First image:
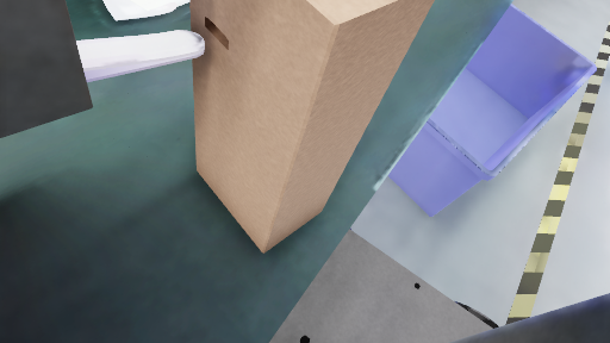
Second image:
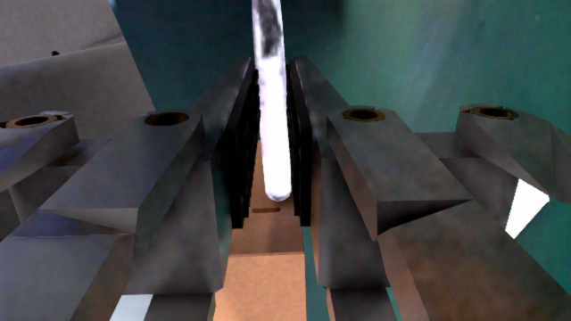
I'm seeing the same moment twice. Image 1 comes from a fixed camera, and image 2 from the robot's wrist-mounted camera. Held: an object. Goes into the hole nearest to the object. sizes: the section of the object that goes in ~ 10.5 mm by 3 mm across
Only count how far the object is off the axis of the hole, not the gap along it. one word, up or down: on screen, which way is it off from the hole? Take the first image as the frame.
down
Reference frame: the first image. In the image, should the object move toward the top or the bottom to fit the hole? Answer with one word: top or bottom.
top
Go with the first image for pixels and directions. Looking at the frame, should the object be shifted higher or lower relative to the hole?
Higher
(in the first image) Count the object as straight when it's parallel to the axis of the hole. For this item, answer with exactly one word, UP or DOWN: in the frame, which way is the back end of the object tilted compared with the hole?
UP
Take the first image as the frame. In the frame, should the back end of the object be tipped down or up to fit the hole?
down
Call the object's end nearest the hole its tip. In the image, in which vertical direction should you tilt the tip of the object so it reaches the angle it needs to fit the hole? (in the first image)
Up
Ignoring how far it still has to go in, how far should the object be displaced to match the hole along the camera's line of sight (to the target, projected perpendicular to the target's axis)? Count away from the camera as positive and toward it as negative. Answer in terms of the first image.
-8 mm
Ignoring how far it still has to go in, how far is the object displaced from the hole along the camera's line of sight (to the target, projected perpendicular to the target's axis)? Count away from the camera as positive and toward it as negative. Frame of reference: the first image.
+8 mm
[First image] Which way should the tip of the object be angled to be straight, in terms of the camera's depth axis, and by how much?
Toward the camera, 8°
